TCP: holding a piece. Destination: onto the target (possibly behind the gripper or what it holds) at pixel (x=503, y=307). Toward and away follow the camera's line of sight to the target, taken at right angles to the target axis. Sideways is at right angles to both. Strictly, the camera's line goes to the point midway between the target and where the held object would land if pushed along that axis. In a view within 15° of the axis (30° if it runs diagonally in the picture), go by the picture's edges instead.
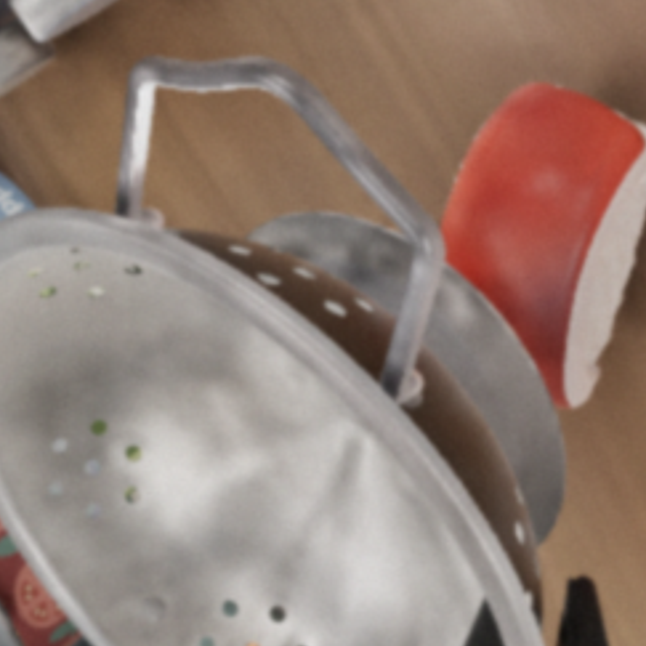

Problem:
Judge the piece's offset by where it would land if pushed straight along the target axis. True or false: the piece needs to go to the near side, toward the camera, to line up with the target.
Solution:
False
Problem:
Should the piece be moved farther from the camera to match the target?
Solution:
Yes
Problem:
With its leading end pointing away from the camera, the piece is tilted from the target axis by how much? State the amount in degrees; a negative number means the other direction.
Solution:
0
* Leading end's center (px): (381, 401)
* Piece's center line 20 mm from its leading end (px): (294, 484)
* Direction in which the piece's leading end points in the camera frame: [0.59, -0.55, 0.59]
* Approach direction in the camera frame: [0.59, -0.55, 0.59]
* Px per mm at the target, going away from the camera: 4.3
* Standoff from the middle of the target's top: 35.1 mm
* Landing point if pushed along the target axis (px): (507, 282)
